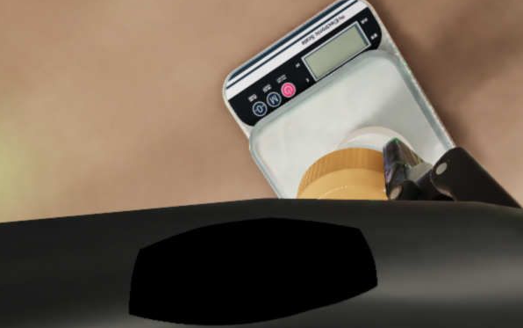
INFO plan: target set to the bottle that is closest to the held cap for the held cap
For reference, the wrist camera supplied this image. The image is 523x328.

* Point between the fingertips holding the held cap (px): (353, 196)
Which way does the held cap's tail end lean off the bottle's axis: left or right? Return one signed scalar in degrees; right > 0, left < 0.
2
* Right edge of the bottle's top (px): (412, 189)
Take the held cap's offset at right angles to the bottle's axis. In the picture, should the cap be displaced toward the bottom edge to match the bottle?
No
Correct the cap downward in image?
No
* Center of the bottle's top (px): (365, 189)
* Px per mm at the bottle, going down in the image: 1.9
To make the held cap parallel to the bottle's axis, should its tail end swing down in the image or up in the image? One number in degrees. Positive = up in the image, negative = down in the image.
25
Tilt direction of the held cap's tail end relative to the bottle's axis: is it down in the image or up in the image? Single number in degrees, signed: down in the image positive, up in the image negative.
25
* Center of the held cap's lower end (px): (358, 201)
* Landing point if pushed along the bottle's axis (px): (364, 190)
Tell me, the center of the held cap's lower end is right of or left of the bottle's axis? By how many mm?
0 mm
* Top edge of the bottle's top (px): (364, 141)
